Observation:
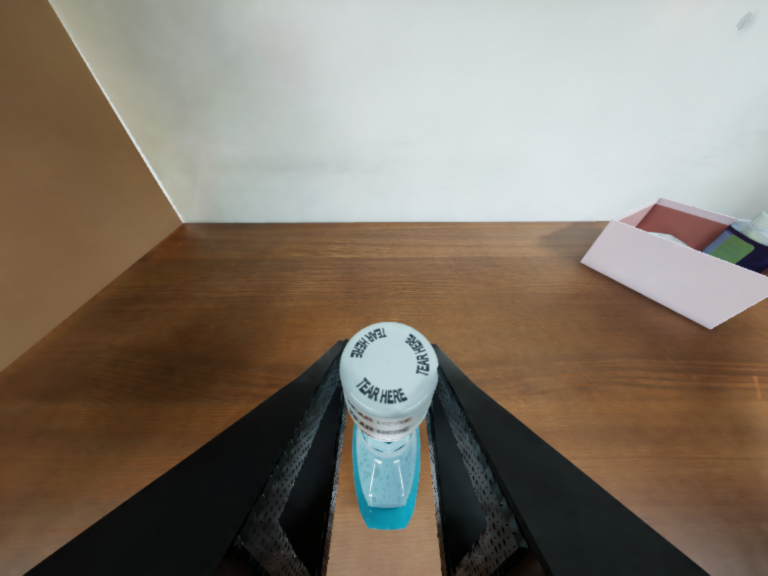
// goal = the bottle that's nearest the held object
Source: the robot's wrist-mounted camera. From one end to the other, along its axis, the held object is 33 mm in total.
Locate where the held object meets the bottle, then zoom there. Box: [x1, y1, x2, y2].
[290, 340, 450, 500]
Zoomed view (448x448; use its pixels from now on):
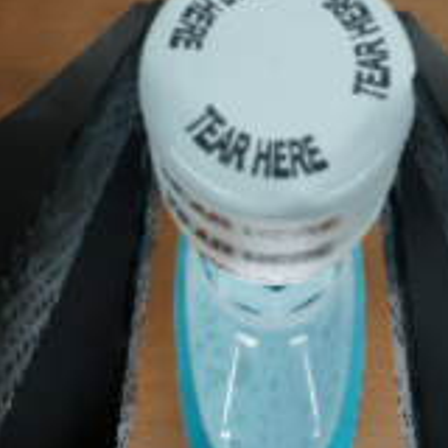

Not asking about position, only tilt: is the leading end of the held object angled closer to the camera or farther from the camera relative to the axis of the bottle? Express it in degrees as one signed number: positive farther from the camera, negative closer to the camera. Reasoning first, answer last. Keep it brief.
Leading end at (273, 158)
30 mm back along its center line: (277, 69)
If it were straight, that would be at (277, 56)
The difference has a component of 12.3 px closer to the camera
At about 8.11 px/mm, that's 12.3 / 8.11 = 1.5 mm
Its top leans asin(1.5 / 30) = 3° that way, so its leading end points farther from the camera
Answer: 3

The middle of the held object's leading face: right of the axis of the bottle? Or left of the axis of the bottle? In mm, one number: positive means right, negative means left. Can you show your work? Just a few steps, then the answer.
Leading end at (273, 158), bottle at (271, 209)
Gap along the axis ≈ 20.9 mm
Pushed straight on, it lands at (271, 207)
Its miss has a component of 0.9 px left
Scale that way ≈ 5.89 px/mm
Offset = 0.9 / 5.89 = 0.2 mm
Answer: -0.2

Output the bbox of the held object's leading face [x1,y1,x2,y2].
[165, 57, 381, 286]

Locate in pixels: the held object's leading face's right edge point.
(381, 165)

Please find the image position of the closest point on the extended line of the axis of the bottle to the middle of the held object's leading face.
(274, 161)
